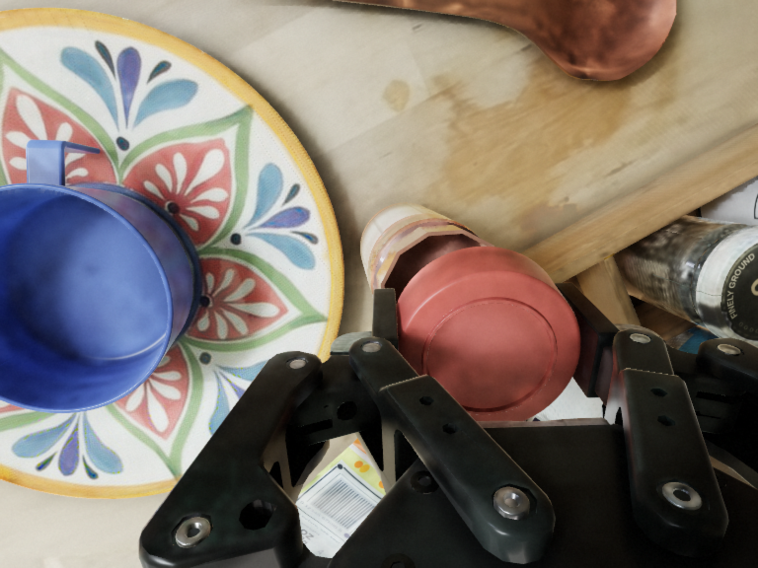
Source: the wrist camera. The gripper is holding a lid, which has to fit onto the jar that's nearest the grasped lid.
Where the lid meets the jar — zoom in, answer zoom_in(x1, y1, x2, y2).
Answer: zoom_in(310, 150, 640, 480)
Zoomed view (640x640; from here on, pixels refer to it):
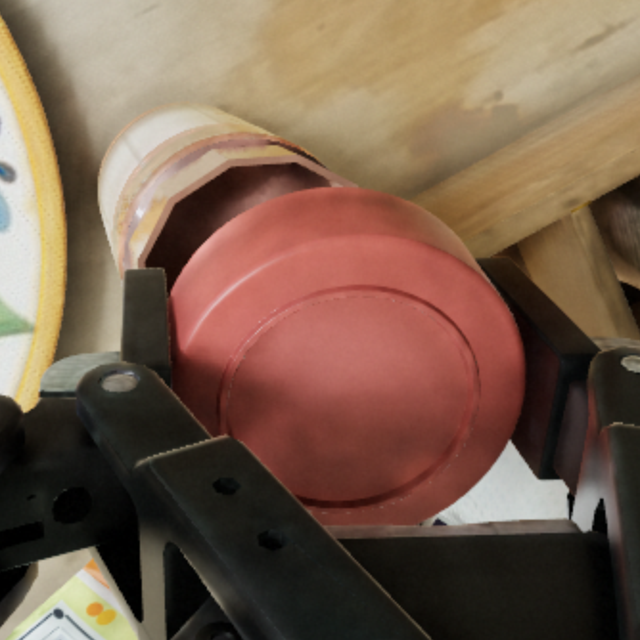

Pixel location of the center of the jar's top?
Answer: (266, 284)

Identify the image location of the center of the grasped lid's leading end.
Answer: (323, 342)

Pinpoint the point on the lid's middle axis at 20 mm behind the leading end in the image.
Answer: (349, 404)

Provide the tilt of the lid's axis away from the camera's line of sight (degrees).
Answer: 30 degrees

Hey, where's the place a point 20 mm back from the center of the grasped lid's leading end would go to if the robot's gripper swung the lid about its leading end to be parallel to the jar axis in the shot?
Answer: (364, 383)

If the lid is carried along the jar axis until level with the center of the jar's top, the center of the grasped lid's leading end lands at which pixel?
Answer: (294, 311)

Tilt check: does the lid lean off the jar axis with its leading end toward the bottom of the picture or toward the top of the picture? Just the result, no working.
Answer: Up

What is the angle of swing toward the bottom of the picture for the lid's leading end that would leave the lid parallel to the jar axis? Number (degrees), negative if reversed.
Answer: 10

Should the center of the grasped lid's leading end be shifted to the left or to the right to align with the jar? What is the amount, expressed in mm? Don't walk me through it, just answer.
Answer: Left, 6 mm

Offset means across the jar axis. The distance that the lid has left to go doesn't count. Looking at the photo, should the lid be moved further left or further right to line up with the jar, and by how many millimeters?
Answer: Further left, 6 mm

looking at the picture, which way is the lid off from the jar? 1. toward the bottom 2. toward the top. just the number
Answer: 1

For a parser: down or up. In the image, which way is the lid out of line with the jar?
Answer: down

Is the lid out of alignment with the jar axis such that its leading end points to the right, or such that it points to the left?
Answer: Right
